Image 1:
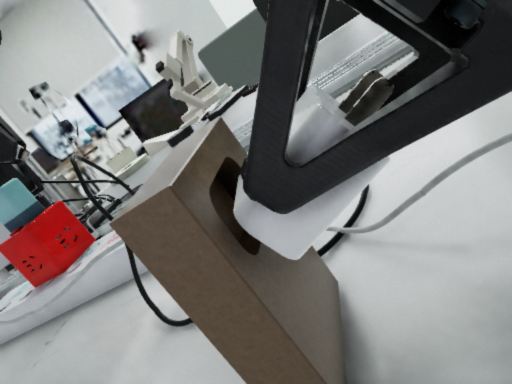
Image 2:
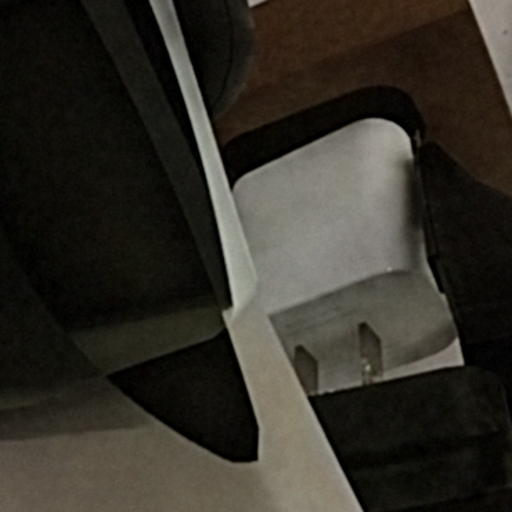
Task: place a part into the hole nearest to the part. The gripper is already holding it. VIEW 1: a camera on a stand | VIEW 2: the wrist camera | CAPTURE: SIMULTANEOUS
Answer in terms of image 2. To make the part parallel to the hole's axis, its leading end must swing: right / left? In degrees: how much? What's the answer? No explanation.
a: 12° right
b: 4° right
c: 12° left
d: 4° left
d

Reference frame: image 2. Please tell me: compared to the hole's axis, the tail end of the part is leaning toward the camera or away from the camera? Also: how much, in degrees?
19° toward

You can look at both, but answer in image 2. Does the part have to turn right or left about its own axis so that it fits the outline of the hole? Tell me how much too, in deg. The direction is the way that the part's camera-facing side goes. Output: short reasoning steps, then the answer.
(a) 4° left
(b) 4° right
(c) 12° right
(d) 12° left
Across its leading end, its midline runs from (249, 225) to (416, 150)
Matched to the hole, that would run from (246, 221) to (419, 155)
So it's rolled about 4° left
So: b

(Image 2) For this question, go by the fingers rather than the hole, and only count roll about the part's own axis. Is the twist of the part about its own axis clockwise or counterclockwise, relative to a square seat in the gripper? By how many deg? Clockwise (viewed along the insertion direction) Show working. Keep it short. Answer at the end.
Across its leading end, its midline runs from (249, 225) to (416, 150)
Square in the fingers, that would run from (241, 213) to (422, 163)
So it's rolled about 11° counterclockwise
So: 11° counterclockwise

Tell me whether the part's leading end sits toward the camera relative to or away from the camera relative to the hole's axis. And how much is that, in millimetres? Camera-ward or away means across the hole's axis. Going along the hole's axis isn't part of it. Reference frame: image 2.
8.1 mm away

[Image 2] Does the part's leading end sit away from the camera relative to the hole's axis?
yes
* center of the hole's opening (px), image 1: (241, 202)
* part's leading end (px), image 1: (267, 213)
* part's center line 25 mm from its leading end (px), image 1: (313, 159)
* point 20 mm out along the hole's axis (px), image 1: (289, 174)
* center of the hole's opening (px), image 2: (324, 144)
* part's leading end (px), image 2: (329, 189)
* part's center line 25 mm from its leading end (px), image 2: (334, 273)
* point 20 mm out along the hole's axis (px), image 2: (337, 226)
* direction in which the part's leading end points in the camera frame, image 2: [0.04, -0.63, 0.78]
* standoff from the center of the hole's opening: 6.5 mm
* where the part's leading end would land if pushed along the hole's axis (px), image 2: (326, 165)
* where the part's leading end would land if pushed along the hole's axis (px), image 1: (252, 222)
